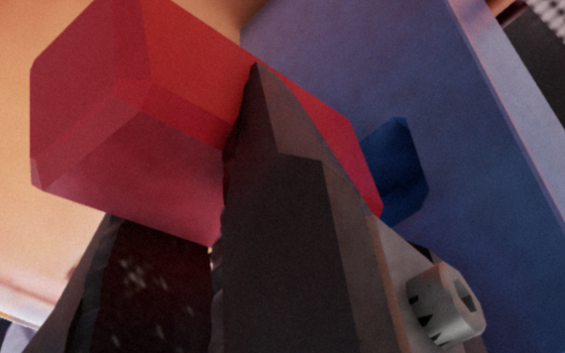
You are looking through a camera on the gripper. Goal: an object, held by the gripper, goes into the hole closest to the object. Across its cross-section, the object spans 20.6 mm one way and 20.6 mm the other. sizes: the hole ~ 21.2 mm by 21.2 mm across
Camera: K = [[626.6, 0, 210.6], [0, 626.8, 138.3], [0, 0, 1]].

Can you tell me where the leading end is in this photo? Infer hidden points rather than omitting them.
[311, 193]

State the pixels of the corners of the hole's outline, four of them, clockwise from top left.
[312, 177], [402, 109], [432, 201], [325, 270]

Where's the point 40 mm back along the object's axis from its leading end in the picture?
[114, 95]

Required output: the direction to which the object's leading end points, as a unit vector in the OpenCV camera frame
[0.68, 0.34, 0.64]

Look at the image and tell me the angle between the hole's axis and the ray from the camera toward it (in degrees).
53°

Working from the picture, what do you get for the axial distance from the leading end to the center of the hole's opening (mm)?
8.4 mm

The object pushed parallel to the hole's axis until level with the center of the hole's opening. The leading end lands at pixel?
[348, 216]

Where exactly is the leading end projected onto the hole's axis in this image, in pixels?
[328, 163]

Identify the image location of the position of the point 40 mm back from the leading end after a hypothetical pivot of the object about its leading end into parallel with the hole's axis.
[97, 56]

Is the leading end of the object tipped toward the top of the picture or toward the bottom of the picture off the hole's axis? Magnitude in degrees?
up, 4°

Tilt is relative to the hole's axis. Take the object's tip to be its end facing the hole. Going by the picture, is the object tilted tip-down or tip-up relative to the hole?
tip-up

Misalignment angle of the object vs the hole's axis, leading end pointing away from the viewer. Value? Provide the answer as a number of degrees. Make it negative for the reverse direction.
17

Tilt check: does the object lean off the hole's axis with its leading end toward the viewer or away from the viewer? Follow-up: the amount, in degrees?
away, 17°

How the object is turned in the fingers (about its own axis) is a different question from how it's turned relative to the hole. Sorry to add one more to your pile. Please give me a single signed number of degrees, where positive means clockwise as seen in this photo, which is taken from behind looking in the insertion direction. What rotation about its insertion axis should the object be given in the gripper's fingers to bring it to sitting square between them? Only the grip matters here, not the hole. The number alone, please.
-2

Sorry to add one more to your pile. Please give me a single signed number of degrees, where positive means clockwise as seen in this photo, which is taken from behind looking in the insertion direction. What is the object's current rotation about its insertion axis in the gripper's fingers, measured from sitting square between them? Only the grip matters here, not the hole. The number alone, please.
2
